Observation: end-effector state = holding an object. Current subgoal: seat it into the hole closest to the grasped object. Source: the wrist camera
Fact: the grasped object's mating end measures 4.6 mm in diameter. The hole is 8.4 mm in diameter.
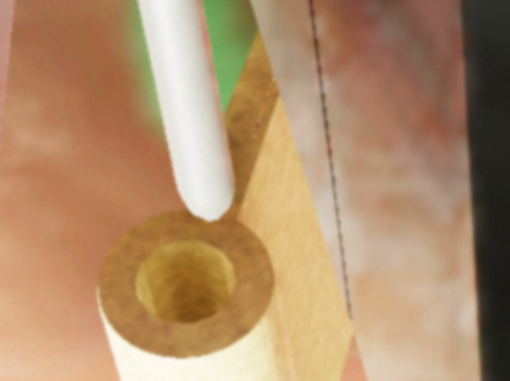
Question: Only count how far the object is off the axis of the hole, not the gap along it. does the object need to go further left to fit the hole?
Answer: yes
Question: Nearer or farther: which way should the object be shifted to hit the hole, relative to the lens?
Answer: Farther
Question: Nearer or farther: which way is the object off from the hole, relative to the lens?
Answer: Nearer
